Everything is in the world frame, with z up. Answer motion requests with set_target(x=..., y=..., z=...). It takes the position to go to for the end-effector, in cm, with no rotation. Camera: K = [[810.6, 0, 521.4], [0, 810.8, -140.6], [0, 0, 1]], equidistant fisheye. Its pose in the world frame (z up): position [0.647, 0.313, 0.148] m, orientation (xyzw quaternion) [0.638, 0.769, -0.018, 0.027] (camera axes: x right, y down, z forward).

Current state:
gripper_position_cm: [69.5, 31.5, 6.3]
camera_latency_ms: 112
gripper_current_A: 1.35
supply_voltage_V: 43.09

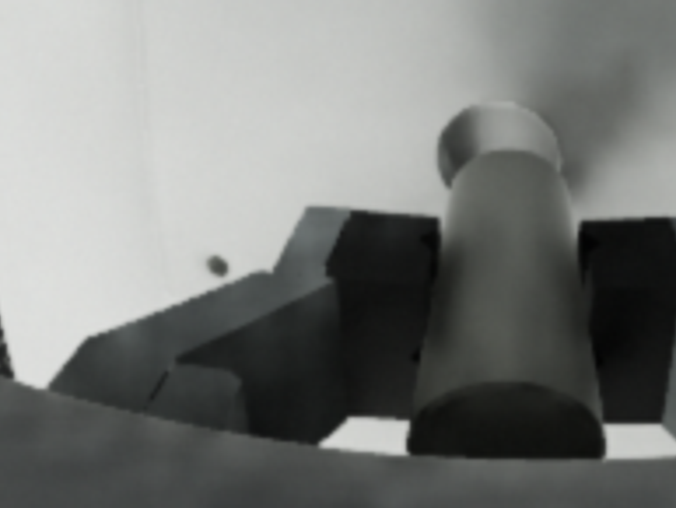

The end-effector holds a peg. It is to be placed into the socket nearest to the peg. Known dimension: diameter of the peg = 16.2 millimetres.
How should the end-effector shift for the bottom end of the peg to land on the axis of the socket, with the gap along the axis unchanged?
set_target(x=69.2, y=31.2, z=6.3)
